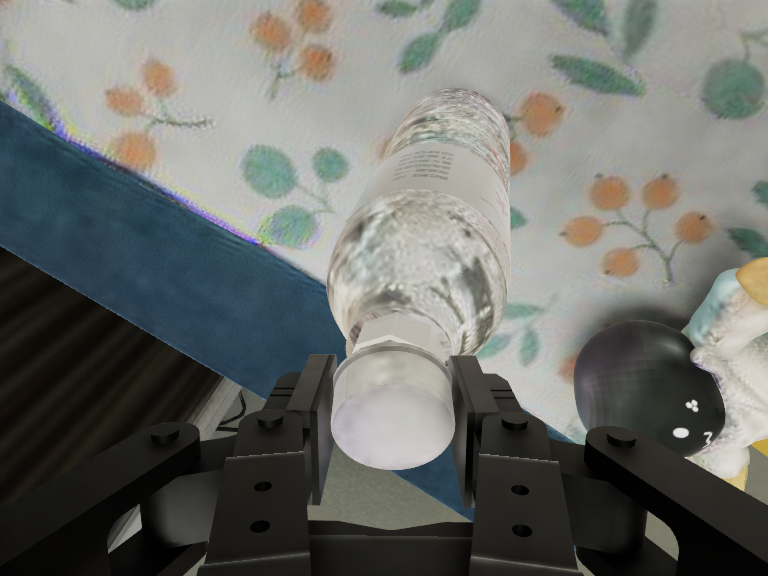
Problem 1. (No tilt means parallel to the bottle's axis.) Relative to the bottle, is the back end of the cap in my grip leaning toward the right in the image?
Yes

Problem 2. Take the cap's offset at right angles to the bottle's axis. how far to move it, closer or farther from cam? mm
closer, 1.6 mm

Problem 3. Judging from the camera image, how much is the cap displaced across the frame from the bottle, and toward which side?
0.9 mm toward the right

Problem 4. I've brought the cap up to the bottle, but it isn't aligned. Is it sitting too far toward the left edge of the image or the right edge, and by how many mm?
The right edge, 0.9 mm

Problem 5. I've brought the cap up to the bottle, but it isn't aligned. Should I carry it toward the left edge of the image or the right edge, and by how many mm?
The left edge, 0.9 mm
